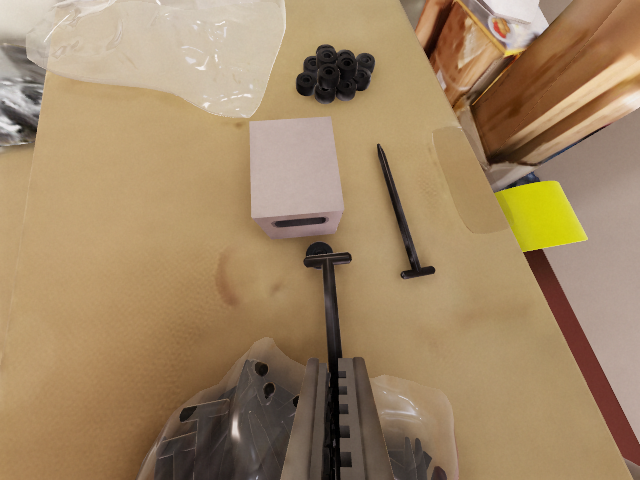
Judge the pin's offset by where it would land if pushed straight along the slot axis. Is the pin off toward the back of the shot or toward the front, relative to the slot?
Toward the front
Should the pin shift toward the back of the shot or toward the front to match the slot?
Toward the back
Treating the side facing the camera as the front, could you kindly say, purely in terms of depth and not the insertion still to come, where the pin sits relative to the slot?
In front of it
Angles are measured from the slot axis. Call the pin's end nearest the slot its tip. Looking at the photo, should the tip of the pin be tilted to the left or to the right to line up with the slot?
To the left.
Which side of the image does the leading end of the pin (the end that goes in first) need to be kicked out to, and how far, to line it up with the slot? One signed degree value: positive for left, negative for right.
2°
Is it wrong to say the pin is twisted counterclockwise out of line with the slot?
No
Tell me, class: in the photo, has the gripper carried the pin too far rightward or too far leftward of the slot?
It has carried it too far rightward.
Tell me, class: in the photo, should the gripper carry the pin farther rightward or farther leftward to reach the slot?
It should carry it farther leftward.
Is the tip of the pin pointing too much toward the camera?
No
